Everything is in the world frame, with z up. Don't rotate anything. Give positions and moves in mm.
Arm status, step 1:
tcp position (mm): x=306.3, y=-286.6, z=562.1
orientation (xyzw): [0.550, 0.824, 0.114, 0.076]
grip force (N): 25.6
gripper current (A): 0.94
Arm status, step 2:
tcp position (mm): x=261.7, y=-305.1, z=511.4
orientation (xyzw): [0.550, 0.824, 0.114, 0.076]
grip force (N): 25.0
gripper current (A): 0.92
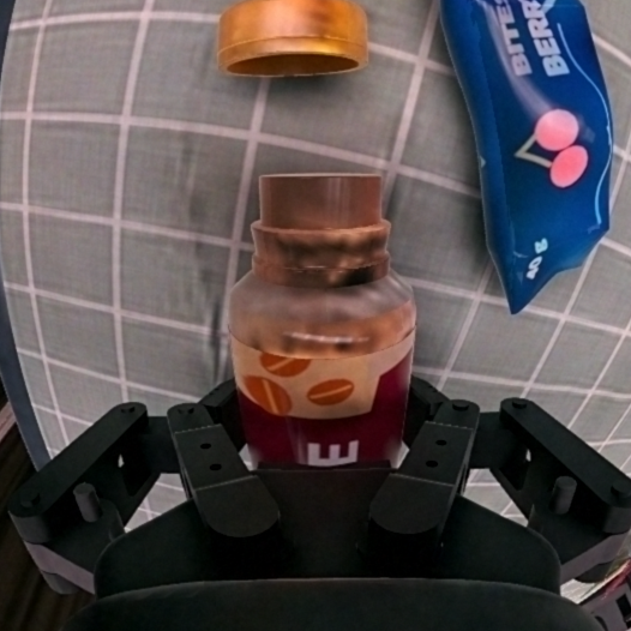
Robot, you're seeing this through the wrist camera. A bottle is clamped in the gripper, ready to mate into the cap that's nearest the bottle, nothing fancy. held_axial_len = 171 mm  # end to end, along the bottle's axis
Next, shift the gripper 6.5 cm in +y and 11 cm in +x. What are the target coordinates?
x=371.7, y=-240.1, z=511.4
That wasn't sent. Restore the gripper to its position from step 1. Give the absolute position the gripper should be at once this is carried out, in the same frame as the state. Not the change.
x=306.3, y=-286.6, z=562.1
